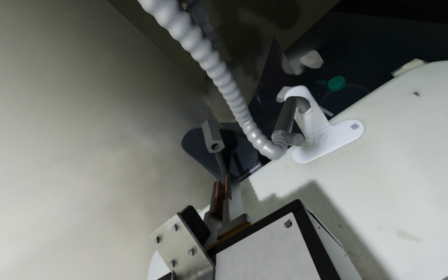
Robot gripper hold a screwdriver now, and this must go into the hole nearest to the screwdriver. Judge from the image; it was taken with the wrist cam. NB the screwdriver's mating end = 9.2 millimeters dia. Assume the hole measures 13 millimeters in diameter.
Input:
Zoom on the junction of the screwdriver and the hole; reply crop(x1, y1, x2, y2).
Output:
crop(160, 130, 260, 230)
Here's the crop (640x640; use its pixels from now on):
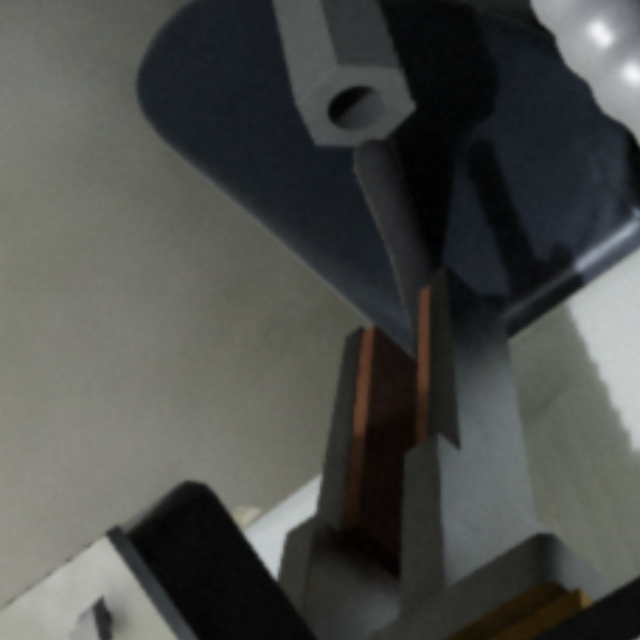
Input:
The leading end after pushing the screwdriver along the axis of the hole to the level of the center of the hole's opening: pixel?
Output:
(358, 107)
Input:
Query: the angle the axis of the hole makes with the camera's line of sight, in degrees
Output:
44 degrees
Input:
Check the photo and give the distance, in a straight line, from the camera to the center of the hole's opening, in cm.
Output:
24.5 cm
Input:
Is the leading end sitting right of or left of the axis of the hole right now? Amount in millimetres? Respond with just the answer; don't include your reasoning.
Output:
right, 0.2 mm
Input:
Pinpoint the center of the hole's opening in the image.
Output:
(357, 108)
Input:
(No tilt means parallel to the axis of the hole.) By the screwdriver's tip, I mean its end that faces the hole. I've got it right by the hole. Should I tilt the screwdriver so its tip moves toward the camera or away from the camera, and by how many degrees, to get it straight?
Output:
Tip away from the camera, 7°
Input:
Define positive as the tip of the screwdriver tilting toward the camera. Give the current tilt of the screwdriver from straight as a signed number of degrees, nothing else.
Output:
7
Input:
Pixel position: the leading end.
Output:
(369, 146)
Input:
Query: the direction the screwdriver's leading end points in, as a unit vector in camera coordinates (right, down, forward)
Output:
[-0.30, -0.70, 0.64]
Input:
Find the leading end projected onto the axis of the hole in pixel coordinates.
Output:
(368, 146)
